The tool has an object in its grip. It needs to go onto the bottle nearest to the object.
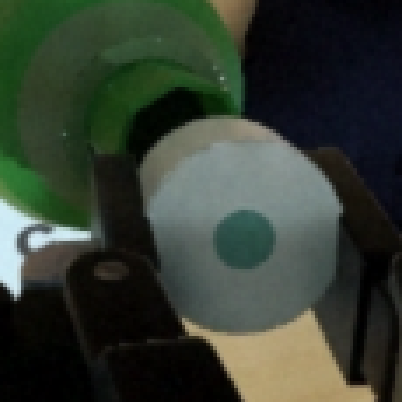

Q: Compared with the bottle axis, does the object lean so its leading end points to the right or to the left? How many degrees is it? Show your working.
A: Leading end at [218, 204]
20 mm back along its center line: [243, 238]
If it were straight, that would be at [269, 242]
The difference has a component of 24.8 px to the left
At about 6.39 px/mm, that's 24.8 / 6.39 = 3.9 mm
Its tail end leans asin(3.9 / 20) = 11° that way, so its leading end points to the right
=> Right, 11 degrees
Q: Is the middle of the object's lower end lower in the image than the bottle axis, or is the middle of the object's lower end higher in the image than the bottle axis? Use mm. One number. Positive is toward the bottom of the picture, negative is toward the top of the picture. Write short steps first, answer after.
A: Leading end at [218, 204], bottle at [183, 148]
Gap along the axis ≈ 7.1 mm
Pushed straight on, it lands at [203, 193]
Its miss has a component of 45.7 px toward the bottom of the picture
Scale that way ≈ 5.66 px/mm
Offset = 45.7 / 5.66 = 8.1 mm
=> 8.1
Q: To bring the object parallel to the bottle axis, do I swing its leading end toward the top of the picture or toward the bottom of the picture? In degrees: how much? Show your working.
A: Leading end at [218, 204]
20 mm back along its center line: [243, 238]
If it were straight, that would be at [269, 242]
The difference has a component of 5.2 px toward the top of the picture
At about 6.5 px/mm, that's 5.2 / 6.5 = 0.8 mm
Its tail end leans asin(0.8 / 20) = 2° that way, so its leading end points toward the bottom of the picture
=> Up, 2 degrees
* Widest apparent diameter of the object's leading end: 182 px
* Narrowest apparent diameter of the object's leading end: 173 px
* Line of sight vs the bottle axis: 24 degrees
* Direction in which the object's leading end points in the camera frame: [-0.02, -0.18, 0.98]
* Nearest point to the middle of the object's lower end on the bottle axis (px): [198, 158]
